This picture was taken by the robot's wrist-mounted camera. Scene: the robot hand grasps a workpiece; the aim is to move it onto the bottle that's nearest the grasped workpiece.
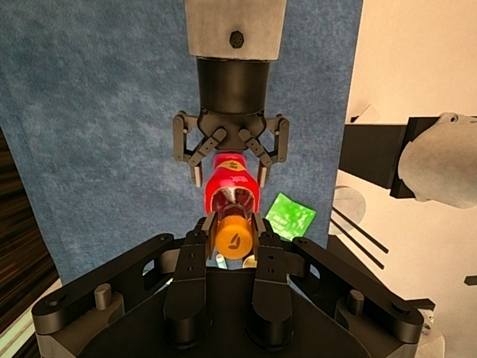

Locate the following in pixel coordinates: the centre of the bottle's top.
(234, 226)
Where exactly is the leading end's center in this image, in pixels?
(234, 231)
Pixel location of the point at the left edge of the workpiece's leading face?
(216, 232)
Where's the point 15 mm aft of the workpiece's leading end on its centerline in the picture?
(233, 240)
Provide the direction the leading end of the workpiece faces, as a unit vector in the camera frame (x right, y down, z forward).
[-0.01, -0.21, 0.98]
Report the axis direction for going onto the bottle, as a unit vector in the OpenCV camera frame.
[-0.07, -0.30, 0.95]
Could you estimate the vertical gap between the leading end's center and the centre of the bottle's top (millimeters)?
4.6 mm
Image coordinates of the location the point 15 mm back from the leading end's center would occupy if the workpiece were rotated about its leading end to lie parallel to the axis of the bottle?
(235, 242)
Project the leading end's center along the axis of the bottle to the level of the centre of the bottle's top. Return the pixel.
(233, 228)
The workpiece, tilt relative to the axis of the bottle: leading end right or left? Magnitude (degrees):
Right, 3°
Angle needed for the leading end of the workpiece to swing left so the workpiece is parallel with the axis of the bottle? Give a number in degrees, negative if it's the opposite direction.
3
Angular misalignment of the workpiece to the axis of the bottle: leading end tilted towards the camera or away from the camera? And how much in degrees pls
Away, 6°
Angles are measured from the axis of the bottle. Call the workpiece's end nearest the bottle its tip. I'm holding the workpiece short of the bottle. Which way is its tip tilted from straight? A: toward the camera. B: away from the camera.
B
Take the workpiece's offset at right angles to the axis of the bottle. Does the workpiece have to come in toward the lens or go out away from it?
in
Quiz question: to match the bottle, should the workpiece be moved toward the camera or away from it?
Toward it
